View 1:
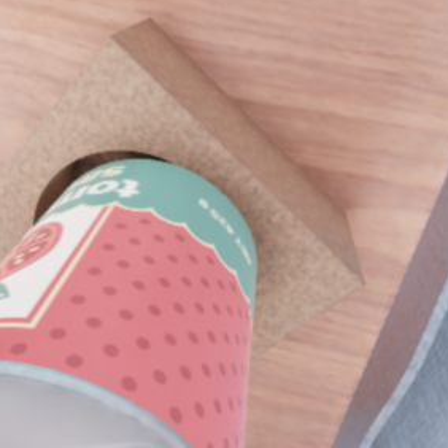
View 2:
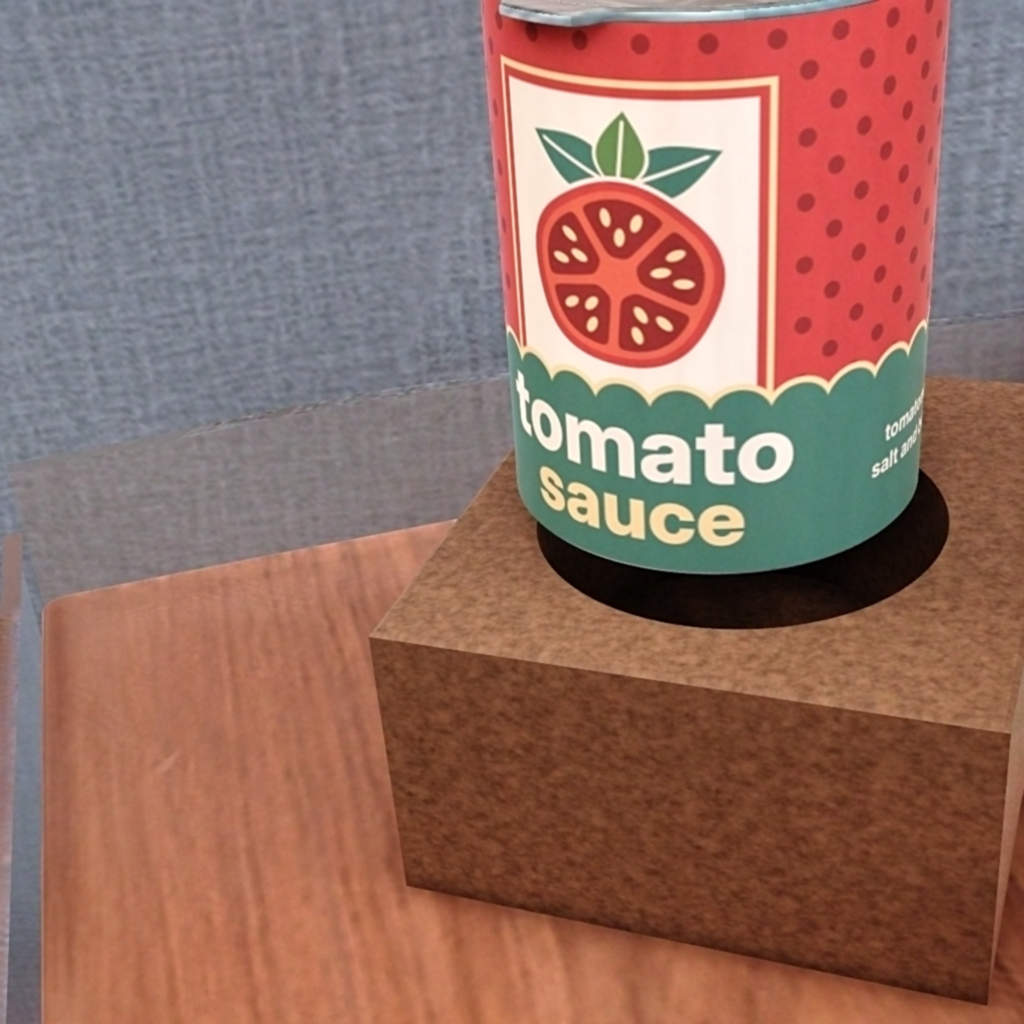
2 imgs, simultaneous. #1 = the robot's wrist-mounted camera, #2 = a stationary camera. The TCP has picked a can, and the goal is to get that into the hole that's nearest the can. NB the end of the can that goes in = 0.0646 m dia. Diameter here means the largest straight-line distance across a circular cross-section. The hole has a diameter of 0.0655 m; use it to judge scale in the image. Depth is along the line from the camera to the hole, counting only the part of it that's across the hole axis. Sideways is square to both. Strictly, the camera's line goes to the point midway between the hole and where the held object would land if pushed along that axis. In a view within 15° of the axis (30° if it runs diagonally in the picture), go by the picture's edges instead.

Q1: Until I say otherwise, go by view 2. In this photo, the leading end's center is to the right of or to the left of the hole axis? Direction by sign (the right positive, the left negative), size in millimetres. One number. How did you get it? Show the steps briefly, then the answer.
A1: Leading end at (714, 470), hole at (738, 513)
Gap along the axis ≈ 4.6 mm
Pushed straight in, it lands at (714, 495)
Its miss has a component of 23.6 px to the left
Scale that way ≈ 6.21 px/mm
Offset = 23.6 / 6.21 = 3.8 mm
Final answer: -3.8
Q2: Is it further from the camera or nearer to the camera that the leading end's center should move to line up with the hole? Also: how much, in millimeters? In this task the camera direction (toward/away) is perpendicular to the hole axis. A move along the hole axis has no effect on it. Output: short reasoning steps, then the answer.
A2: View 2: leading end at (714, 470), hole at (738, 513)
View 1: leading end at (150, 257), hole at (131, 249)
Let g be the gap along the axis, d the offset away from view 2's camera, and s the offset to the right in view 2
s ≈ -3.8 mm
In view 2 it looks 7.1 mm out along the axis: 0.86 g + 0.51 d = 7.1
In view 1 it looks 6.3 mm across the axis (right is positive): 1.0 d - 0.05 s = 6.3
Solving: g = 4.6 mm, d = 6.1 mm
Final answer: 6.1 mm nearer
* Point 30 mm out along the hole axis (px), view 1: (103, 305)
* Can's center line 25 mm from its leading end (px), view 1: (129, 307)
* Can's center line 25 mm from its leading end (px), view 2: (713, 329)
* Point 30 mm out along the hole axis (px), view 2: (735, 342)
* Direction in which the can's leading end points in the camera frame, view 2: [0.07, 0.86, 0.50]
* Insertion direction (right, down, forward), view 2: [0.08, 0.86, 0.50]
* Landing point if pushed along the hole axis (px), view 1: (153, 249)
